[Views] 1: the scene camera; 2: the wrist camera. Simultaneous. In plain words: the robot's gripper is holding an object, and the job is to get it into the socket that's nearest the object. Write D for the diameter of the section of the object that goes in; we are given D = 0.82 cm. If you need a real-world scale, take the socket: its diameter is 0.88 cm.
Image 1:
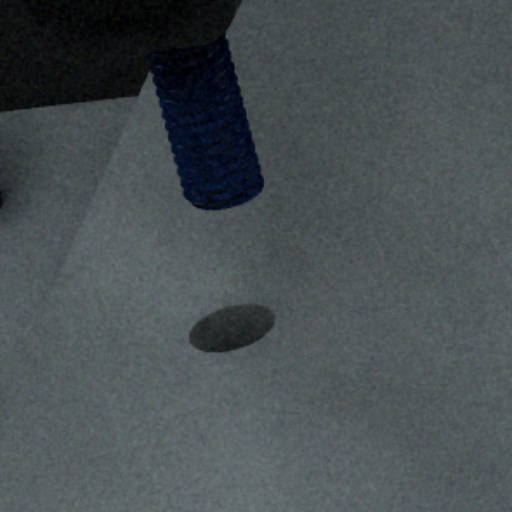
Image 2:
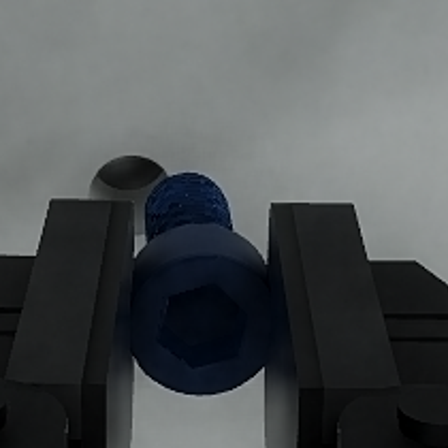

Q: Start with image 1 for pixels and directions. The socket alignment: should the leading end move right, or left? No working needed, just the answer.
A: left

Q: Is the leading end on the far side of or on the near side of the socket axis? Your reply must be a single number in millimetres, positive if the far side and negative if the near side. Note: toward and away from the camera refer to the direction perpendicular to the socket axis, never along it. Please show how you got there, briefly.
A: Image 1: leading end at [224, 191], socket at [231, 327]
Image 2: leading end at [186, 212], socket at [131, 196]
Let g be the gap along the axis, d the offset away from image 1's camera, and s the offset to the right in image 1
s ≈ 3.2 mm
In image 1 it looks 13.1 mm out along the axis: 0.87 g + 0.48 d = 13.1
In image 2 it looks 5.2 mm across the axis (right is positive): -0.96 d - 0.28 s = 5.2
Solving: g = 18.6 mm, d = -6.4 mm
Answer: -6.4
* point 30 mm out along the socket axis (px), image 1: [156, 72]
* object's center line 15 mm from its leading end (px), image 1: [188, 59]
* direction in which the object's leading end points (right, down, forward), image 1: [0.23, 0.83, 0.51]
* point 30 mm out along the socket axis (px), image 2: [139, 310]
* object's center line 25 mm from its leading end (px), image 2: [200, 315]
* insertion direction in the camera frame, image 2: [-0.06, -0.31, 0.95]
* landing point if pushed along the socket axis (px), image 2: [177, 150]
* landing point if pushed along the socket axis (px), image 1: [270, 347]
